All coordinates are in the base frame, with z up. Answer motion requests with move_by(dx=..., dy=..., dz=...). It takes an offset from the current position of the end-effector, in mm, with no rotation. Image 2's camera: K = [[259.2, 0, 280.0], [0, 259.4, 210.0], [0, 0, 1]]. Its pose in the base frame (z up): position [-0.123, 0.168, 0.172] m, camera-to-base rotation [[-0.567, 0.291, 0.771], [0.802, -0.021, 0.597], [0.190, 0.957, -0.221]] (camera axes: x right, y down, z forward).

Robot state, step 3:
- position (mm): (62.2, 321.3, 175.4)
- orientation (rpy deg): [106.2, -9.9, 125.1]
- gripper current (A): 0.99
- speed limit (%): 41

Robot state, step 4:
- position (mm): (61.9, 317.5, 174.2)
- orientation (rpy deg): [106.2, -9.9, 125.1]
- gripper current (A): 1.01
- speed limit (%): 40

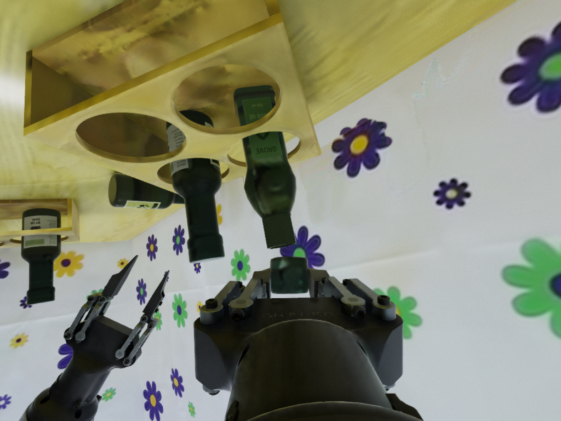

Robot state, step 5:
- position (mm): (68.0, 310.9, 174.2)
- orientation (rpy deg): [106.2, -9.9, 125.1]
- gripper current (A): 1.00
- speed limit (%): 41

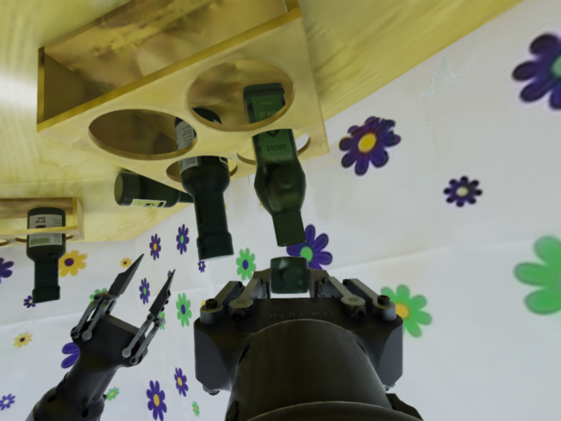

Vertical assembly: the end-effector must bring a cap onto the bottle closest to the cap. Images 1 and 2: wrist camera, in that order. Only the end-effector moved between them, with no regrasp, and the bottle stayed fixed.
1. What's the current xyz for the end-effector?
(68.0, 310.9, 174.2)

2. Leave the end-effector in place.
move_by(dx=0.0, dy=0.0, dz=0.0)
